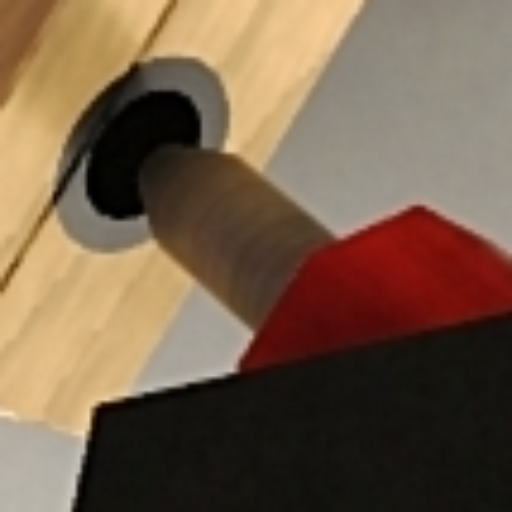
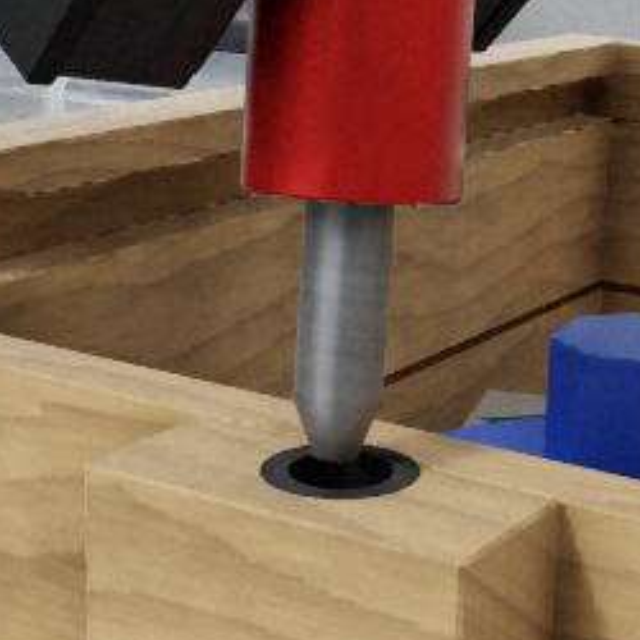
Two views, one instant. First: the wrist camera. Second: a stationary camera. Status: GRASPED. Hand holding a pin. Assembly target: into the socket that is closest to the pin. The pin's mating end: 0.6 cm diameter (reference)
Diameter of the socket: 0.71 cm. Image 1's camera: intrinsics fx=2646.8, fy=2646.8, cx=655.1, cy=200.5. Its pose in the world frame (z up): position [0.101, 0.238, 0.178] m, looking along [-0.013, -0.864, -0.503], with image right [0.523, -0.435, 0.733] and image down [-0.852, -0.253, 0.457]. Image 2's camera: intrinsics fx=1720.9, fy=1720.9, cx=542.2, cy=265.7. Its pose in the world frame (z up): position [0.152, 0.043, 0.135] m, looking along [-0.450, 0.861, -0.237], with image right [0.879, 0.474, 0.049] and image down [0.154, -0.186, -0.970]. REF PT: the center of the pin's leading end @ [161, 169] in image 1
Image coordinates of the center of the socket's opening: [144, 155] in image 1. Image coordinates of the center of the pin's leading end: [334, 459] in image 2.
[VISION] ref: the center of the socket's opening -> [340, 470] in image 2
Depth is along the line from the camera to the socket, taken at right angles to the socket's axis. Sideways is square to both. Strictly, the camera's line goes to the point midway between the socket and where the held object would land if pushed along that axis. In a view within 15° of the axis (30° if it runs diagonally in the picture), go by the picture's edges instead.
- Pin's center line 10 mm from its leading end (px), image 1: [272, 264]
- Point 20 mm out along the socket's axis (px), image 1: [421, 350]
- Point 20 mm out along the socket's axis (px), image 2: [347, 184]
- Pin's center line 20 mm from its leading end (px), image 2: [351, 166]
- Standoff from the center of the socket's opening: 1 mm
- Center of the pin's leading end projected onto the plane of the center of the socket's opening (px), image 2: [334, 472]
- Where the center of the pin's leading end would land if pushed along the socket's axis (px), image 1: [149, 160]
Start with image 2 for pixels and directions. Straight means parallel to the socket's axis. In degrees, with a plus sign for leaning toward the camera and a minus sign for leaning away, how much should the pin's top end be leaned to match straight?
+8°
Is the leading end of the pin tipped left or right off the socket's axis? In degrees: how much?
Left, 2°
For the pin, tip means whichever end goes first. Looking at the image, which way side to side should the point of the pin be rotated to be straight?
Right
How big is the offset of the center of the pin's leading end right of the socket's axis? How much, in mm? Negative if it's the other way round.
0
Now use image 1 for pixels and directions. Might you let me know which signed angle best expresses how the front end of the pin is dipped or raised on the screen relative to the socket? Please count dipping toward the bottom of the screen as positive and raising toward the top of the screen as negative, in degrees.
-4°
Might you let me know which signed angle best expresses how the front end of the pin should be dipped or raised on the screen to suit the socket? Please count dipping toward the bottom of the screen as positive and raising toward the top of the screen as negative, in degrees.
+4°
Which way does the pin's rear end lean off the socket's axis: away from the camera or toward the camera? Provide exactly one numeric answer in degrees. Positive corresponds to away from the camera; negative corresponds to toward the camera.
-8
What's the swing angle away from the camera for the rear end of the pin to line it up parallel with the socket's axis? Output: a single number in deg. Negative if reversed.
8
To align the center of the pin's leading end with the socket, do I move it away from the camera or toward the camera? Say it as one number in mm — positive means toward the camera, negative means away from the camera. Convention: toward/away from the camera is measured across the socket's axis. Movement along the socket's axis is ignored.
1
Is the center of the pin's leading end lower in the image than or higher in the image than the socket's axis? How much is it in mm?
0 mm
